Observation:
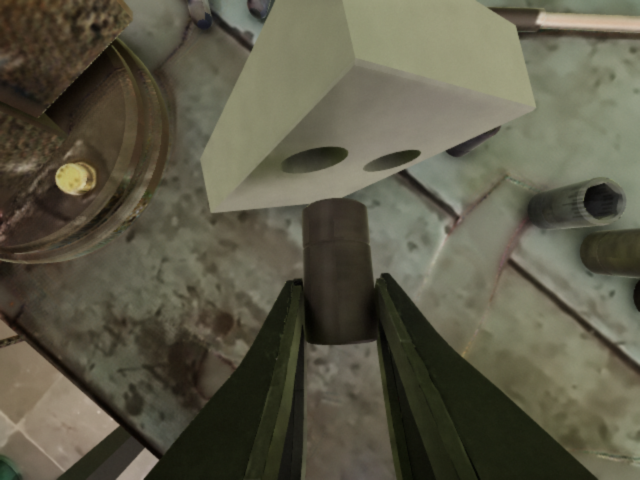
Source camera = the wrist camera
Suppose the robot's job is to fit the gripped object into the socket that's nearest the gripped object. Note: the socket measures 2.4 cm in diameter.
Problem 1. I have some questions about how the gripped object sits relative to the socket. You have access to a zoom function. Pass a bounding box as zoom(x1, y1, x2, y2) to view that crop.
zoom(90, 70, 440, 420)
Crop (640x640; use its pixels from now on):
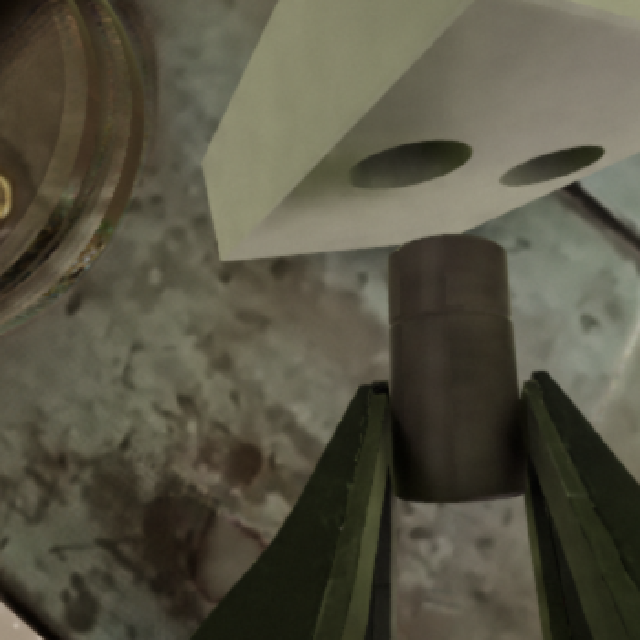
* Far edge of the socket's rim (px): [414, 184]
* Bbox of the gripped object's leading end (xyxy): [386, 231, 506, 274]
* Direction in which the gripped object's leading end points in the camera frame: [-0.04, -0.97, 0.25]
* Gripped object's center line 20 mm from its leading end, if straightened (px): [469, 360]
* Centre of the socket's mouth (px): [409, 167]
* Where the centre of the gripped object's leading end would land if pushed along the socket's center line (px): [426, 163]
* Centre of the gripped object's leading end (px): [446, 255]
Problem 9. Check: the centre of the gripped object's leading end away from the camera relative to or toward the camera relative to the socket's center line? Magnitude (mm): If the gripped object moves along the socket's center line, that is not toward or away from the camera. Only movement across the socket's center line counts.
0.0 mm
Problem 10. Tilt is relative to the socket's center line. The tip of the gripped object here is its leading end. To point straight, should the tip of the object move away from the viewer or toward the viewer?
toward
